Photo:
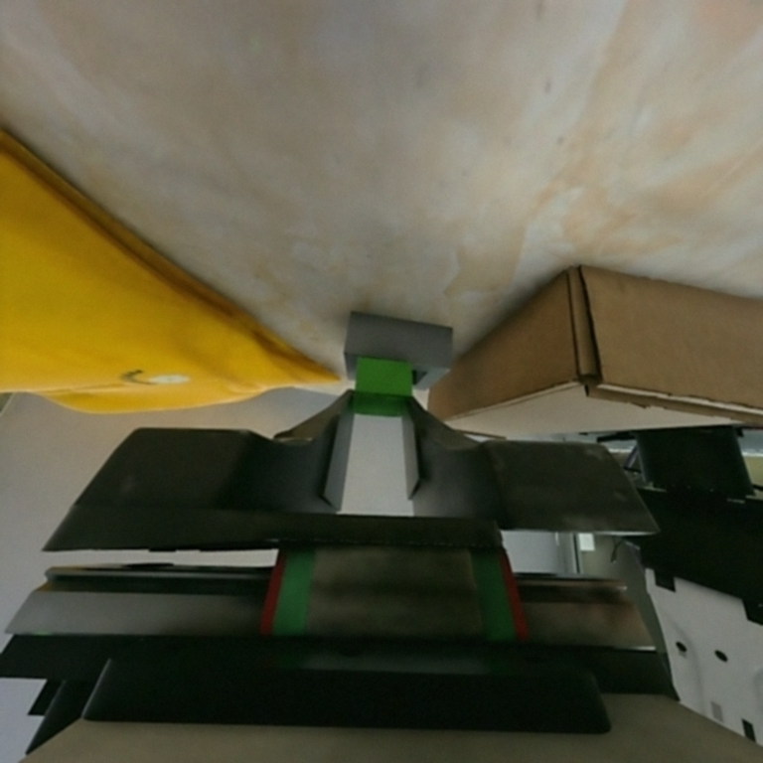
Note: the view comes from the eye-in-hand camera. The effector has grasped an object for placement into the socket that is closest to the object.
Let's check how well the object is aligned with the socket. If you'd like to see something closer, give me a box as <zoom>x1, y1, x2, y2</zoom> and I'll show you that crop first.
<zoom>270, 320, 450, 500</zoom>
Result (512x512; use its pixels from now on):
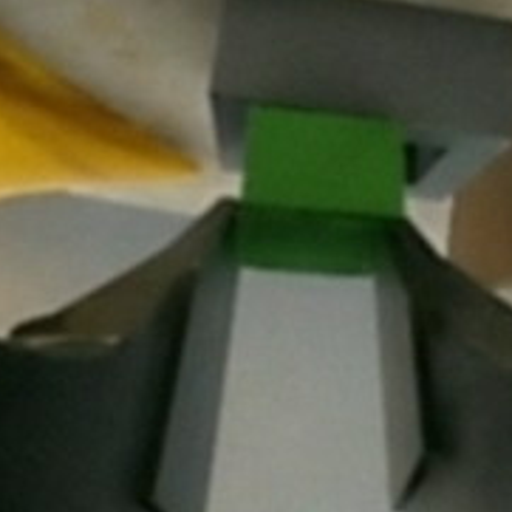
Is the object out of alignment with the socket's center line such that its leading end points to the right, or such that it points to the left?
left
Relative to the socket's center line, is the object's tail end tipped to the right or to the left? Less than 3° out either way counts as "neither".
right
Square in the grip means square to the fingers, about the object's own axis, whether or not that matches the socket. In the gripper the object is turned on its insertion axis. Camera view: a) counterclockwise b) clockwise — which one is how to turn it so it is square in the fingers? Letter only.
a
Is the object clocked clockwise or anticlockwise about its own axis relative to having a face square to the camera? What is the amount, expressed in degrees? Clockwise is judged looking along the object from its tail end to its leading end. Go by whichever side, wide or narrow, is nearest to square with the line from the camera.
8° clockwise
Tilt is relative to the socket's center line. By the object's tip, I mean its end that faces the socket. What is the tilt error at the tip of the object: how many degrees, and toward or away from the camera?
14° away from the camera
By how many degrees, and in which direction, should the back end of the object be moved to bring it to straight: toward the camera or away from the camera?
14°, away from the camera
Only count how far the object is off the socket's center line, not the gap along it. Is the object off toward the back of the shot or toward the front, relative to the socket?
Toward the front
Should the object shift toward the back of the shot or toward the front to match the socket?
Toward the back
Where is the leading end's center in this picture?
(315, 155)
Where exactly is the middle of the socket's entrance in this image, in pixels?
(365, 160)
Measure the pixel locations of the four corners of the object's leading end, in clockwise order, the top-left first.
(250, 105), (401, 122), (367, 195), (241, 182)
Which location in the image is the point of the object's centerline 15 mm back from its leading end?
(313, 213)
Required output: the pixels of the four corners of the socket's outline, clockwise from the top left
(305, 126), (451, 148), (414, 187), (295, 169)
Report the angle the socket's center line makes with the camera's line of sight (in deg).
71
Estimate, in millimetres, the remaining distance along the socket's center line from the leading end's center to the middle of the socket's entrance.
5.9 mm
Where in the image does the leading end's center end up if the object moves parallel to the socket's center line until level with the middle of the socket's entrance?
(318, 130)
